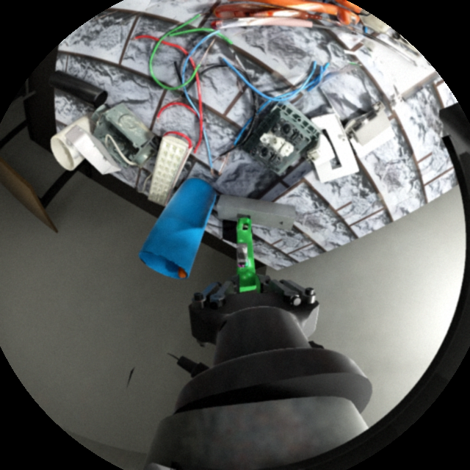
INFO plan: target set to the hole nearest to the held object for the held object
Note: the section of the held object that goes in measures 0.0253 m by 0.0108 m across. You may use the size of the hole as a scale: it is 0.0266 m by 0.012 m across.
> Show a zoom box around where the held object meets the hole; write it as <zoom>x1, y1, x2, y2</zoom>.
<zoom>180, 190, 280, 290</zoom>
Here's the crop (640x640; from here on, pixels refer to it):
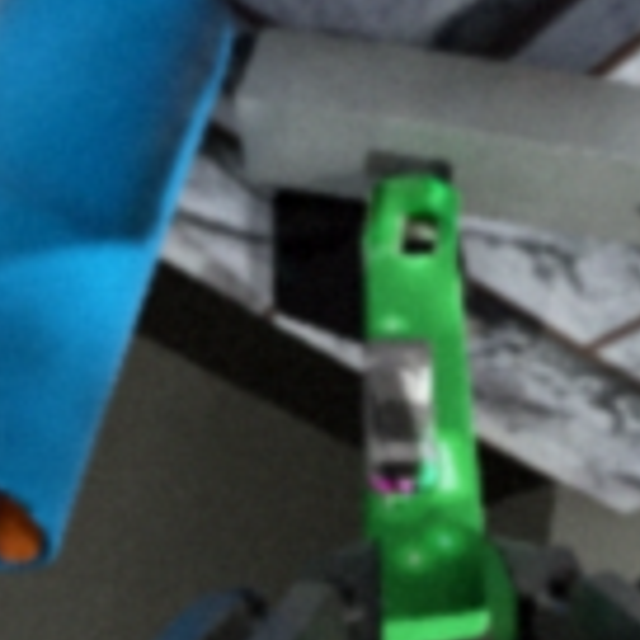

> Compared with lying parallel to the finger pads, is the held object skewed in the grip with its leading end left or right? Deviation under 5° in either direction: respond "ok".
ok

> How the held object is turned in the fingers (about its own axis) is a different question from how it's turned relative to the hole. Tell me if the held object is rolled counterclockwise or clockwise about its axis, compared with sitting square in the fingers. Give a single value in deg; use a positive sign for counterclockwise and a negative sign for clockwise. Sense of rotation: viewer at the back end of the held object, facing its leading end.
-1

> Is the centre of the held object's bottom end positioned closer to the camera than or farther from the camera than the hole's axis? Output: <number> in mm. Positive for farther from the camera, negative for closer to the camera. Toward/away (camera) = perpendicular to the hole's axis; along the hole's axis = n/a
2
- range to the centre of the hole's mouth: 33.1 cm

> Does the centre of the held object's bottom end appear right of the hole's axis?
yes
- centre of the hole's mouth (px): (405, 168)

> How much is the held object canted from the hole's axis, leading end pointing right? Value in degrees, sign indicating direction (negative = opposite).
-8

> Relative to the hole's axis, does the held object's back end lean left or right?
right

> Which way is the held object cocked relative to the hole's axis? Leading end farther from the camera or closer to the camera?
farther

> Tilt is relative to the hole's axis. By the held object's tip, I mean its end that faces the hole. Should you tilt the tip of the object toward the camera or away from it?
toward

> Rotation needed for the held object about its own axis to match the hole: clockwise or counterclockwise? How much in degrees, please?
2° clockwise

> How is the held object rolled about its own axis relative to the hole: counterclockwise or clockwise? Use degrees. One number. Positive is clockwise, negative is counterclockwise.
-2
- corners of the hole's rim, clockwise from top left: (360, 147), (452, 162), (450, 189), (360, 175)
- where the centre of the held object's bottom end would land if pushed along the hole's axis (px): (415, 176)
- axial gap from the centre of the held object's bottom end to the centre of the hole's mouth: 4 mm
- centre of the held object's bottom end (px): (412, 188)
